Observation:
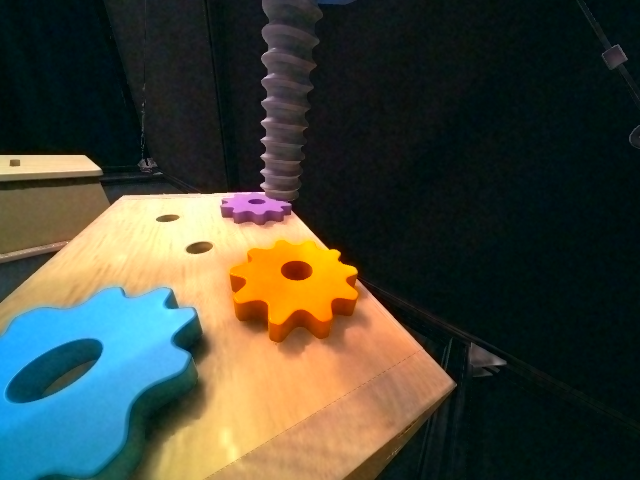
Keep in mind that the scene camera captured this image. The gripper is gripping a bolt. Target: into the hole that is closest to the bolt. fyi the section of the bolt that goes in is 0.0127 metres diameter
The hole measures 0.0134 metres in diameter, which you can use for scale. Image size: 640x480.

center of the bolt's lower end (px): [282, 195]
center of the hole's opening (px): [297, 269]
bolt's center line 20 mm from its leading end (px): [287, 121]
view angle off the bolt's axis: 69°
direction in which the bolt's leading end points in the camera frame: [-0.17, 0.83, 0.53]
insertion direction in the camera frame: [-0.10, 0.87, 0.48]

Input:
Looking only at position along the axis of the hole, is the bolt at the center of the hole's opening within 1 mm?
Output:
no
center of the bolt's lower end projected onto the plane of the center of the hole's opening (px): [281, 277]
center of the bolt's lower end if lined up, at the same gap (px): [301, 192]

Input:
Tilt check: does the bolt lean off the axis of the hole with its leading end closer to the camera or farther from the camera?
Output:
farther

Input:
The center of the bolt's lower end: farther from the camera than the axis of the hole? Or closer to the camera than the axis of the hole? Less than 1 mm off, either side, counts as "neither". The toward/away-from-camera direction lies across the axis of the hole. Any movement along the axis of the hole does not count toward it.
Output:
closer

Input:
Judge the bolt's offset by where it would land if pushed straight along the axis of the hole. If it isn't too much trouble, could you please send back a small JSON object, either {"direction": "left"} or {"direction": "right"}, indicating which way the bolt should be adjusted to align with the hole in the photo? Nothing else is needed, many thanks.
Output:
{"direction": "right"}

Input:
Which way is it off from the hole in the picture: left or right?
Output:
Left

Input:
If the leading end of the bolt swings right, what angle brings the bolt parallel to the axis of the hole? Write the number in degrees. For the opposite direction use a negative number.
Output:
+4

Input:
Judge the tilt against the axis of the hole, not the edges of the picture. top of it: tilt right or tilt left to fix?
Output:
left
